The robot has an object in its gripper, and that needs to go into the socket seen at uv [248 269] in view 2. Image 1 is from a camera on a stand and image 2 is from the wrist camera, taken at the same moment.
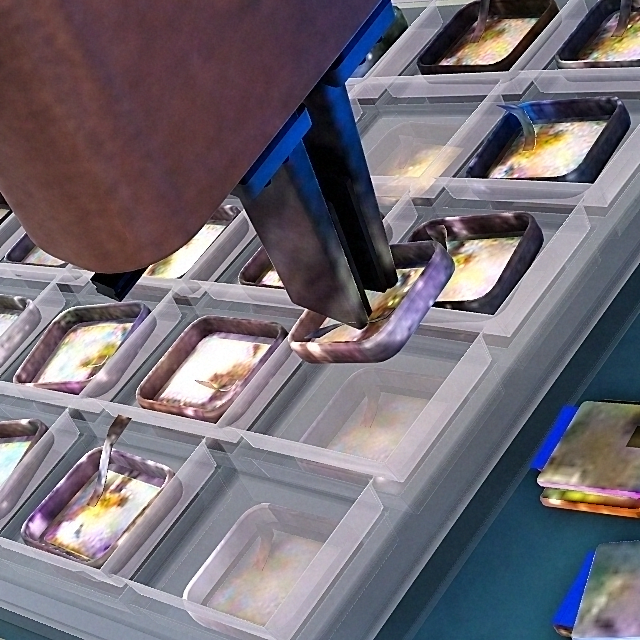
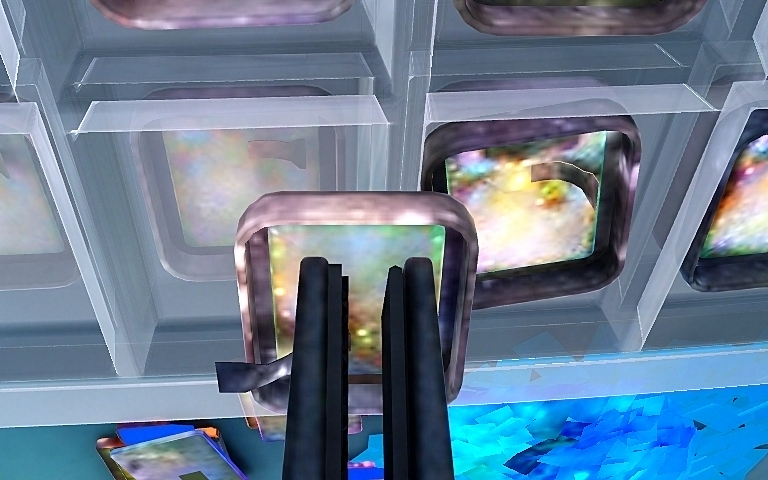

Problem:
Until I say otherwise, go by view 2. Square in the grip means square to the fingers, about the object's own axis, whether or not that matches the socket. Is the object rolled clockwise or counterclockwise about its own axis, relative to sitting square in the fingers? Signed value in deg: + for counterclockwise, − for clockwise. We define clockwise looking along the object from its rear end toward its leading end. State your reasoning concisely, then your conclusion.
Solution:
Across its leading end, its midline runs from (248, 293) to (463, 292)
Square in the fingers, that would run from (248, 292) to (463, 292)
So it's rolled about 1° counterclockwise
=> 1

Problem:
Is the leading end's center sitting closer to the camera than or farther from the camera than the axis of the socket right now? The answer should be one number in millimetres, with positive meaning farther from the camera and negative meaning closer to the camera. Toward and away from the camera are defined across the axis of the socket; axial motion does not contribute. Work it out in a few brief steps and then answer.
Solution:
View 2: leading end at (356, 292), socket at (248, 269)
View 1: leading end at (380, 314), socket at (352, 378)
Let g be the gap along the axis, d the offset away from view 2's camera, and s the offset to the right in view 2
s ≈ 19.5 mm
In view 2 it looks 3.7 mm out along the axis: 0.74 g + 0.67 d - 0.06 s = 3.7
In view 1 it looks 10.5 mm out along the axis: 0.83 g - 0.48 d + 0.27 s = 10.5
Solving: g = 6.4 mm, d = 0.2 mm
=> 0.2

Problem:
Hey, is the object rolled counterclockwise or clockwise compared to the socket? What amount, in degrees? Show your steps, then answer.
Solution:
Across its leading end, its midline runs from (248, 293) to (463, 292)
Matched to the socket, that would run from (248, 292) to (463, 292)
So it's rolled about 0°
=> 0 degrees

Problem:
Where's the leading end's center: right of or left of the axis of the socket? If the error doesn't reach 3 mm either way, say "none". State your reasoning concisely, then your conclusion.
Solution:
Leading end at (356, 292), socket at (248, 269)
Gap along the axis ≈ 6.4 mm
Pushed straight in, it lands at (354, 266)
Its miss has a component of 105.5 px right
Scale that way ≈ 5.41 px/mm
Offset = 105.5 / 5.41 = 19.5 mm
=> right

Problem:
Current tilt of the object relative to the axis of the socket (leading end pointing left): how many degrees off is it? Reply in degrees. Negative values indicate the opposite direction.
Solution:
-3

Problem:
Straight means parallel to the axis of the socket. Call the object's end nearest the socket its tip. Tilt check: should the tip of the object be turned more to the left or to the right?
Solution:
left

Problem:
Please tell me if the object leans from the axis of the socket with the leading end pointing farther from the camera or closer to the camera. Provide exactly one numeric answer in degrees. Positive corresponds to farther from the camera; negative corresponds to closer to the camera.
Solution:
9

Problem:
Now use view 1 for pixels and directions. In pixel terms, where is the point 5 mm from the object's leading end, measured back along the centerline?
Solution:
(370, 302)

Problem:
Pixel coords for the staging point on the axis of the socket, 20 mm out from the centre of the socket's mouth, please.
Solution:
(318, 329)

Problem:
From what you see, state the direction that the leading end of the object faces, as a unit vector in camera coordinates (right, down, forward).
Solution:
[0.61, 0.67, 0.42]

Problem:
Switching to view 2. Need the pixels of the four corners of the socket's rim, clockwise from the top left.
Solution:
(65, 131), (391, 124), (376, 365), (141, 377)

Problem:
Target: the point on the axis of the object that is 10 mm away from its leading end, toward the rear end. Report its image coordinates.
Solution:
(357, 330)

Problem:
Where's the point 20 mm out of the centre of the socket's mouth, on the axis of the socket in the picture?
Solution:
(245, 358)

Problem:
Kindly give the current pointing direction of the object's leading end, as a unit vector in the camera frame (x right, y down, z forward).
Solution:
[-0.04, -0.60, 0.80]

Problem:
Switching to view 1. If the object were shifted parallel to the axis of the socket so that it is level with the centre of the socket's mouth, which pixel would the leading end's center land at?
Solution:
(391, 330)

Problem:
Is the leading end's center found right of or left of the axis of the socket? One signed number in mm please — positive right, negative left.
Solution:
16.9

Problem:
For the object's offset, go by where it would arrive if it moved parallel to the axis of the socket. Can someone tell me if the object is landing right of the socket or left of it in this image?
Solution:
It's landing right of it.

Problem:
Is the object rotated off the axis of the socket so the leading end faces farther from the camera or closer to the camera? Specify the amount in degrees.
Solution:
6 degrees closer

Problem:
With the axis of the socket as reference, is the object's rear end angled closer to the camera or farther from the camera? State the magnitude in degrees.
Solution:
6 degrees farther
